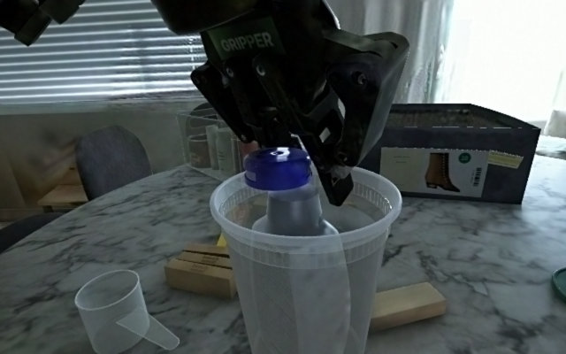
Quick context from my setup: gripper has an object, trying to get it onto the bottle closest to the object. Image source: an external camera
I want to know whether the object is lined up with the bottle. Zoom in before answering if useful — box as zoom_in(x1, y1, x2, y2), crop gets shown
zoom_in(200, 100, 360, 260)
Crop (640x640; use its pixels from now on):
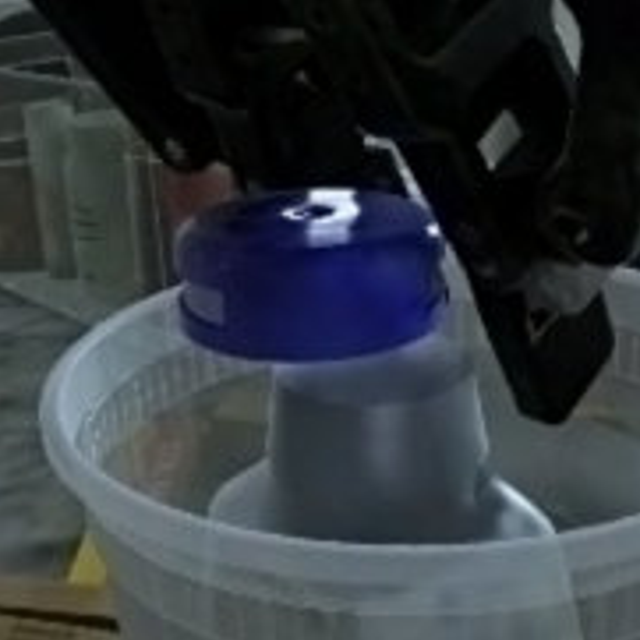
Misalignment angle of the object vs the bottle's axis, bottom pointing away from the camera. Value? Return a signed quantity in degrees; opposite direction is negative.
-1
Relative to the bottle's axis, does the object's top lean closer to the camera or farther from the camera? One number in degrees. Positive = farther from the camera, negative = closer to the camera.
1
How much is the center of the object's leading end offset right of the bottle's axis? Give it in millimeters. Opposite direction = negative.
-8.8
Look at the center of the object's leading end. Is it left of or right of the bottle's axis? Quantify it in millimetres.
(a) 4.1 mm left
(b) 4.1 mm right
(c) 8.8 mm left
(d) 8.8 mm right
c
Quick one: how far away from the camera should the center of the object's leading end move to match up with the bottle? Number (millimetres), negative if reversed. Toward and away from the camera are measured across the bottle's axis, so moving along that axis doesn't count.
-1.8
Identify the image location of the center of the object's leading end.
(312, 313)
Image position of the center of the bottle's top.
(373, 362)
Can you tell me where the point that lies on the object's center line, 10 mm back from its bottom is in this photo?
(309, 250)
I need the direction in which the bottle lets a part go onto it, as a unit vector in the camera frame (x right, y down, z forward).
[0.04, 0.94, 0.35]
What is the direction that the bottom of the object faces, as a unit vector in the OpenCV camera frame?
[0.04, 0.94, 0.33]
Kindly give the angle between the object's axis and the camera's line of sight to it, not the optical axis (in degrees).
70
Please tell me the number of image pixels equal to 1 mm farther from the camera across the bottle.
2.6
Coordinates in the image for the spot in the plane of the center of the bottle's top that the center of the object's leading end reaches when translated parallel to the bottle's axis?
(315, 360)
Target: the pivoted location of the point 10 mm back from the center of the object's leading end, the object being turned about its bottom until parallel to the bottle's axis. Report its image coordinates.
(309, 250)
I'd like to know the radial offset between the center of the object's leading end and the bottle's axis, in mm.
9.0
